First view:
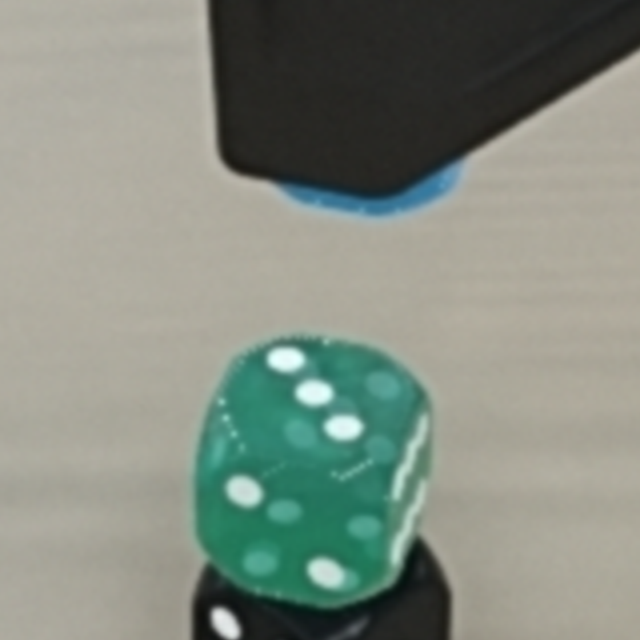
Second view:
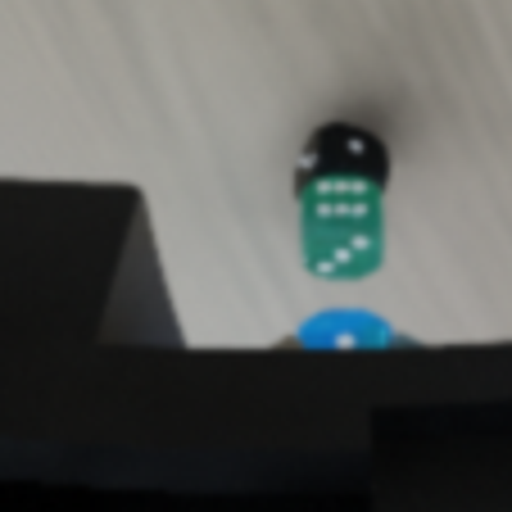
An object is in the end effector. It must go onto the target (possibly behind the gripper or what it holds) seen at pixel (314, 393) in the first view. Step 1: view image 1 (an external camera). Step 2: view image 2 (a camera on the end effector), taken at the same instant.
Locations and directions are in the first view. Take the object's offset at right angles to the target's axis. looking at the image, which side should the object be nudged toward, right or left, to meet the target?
left
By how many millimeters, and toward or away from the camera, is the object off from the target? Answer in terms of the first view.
0.7 mm toward the camera.
